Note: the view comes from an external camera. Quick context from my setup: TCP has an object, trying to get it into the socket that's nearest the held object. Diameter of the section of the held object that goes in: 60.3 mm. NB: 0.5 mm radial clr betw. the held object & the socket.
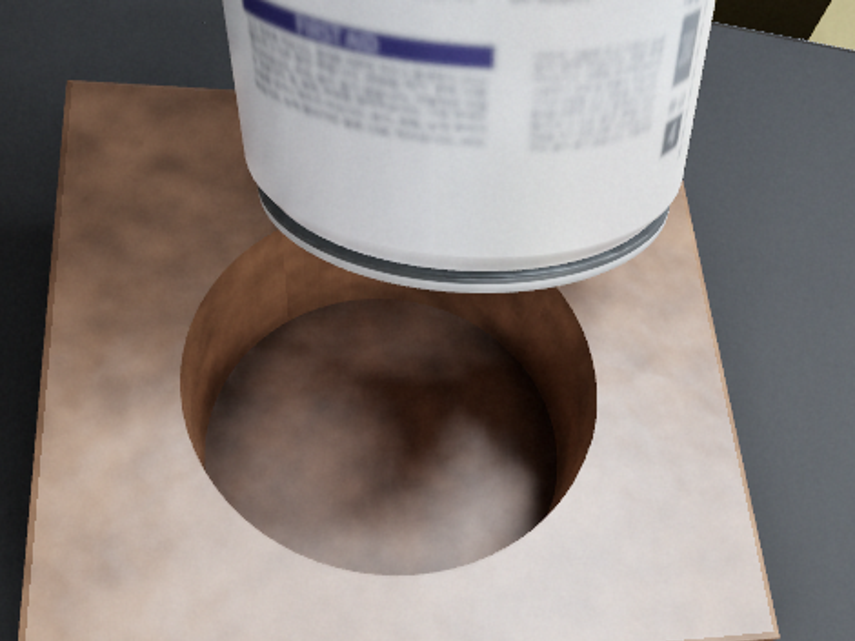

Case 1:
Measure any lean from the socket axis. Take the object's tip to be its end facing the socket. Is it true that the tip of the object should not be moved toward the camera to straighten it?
Yes
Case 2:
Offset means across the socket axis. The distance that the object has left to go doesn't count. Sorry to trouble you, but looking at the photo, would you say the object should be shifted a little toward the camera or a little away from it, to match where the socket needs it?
toward
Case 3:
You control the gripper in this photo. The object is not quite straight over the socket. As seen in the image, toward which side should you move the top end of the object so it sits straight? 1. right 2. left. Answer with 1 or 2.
1
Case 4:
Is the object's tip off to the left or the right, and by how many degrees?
The right, 9°
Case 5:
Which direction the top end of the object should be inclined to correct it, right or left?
It should be inclined to the right.
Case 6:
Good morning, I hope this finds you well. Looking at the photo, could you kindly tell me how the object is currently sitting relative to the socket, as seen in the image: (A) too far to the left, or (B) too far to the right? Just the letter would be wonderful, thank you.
B
